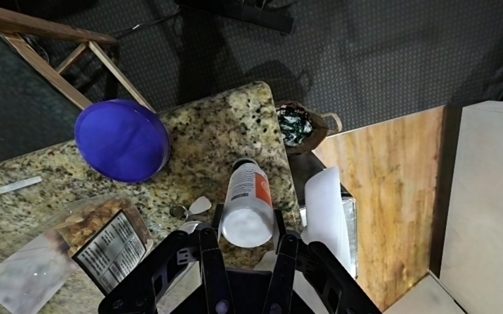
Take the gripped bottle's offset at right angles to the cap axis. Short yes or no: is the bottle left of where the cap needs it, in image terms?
No

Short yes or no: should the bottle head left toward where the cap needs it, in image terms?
Yes

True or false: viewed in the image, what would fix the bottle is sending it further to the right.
False
